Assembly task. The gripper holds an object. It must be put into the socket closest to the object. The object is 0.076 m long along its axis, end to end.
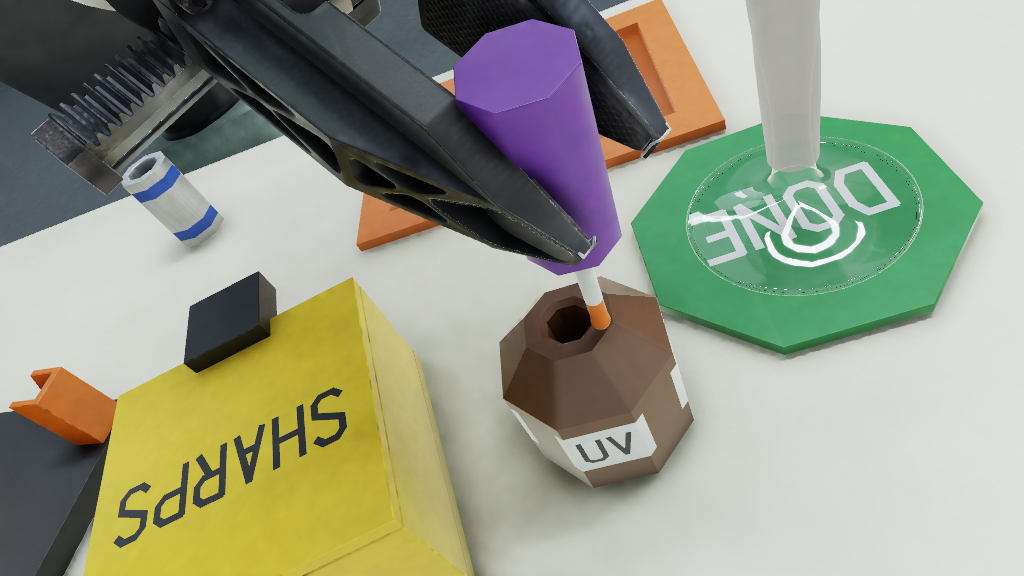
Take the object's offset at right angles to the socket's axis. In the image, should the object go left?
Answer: Yes
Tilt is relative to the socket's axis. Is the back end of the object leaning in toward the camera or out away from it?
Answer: toward
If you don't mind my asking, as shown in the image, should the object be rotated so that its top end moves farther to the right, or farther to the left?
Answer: Its top end should move 2.1° farther to the left.
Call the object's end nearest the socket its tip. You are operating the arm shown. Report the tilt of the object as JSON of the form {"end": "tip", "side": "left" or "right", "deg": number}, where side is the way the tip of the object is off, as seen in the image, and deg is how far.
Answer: {"end": "tip", "side": "left", "deg": 2.1}
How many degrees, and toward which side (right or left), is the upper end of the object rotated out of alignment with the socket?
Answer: 2.1° to the right
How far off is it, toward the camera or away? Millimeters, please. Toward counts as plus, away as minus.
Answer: +7.5 mm
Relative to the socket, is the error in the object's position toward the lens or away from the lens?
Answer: Toward the lens
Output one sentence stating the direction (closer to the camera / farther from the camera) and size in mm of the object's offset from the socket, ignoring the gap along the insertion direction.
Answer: The object is 7.5 mm closer to the camera.
